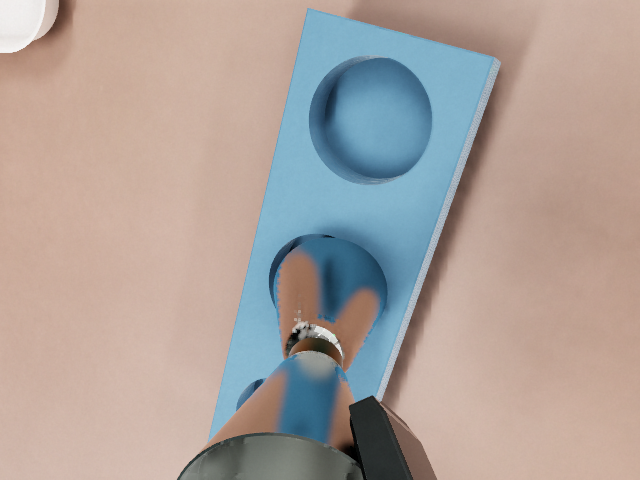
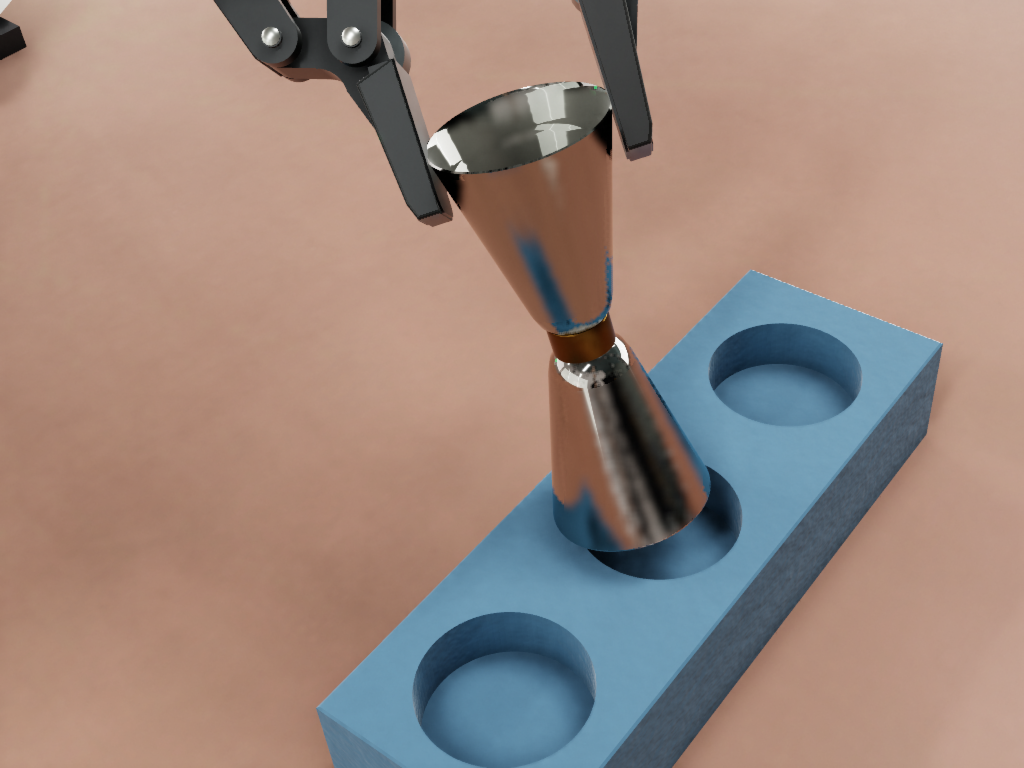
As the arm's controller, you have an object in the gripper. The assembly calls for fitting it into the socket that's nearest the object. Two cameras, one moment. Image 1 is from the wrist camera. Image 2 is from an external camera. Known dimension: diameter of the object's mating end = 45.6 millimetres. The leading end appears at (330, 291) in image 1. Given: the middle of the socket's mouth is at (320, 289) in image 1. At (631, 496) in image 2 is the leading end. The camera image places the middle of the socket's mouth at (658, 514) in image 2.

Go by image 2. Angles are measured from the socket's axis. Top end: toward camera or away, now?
away
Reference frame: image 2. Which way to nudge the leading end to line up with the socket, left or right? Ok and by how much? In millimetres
7.5 mm right
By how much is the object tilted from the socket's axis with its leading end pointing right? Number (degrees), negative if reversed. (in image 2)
12
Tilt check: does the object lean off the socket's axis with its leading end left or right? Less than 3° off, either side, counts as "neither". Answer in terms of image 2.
Right
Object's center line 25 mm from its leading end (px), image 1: (324, 320)
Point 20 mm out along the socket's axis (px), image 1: (302, 306)
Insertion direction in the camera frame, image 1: [0.35, -0.24, 0.90]
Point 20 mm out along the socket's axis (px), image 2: (657, 466)
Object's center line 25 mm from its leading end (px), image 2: (610, 427)
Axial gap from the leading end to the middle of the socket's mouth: 7.8 mm
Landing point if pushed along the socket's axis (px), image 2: (631, 515)
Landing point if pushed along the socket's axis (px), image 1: (336, 285)
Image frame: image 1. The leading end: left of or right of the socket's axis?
Right
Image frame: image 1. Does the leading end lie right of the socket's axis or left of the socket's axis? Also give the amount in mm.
7.0 mm right
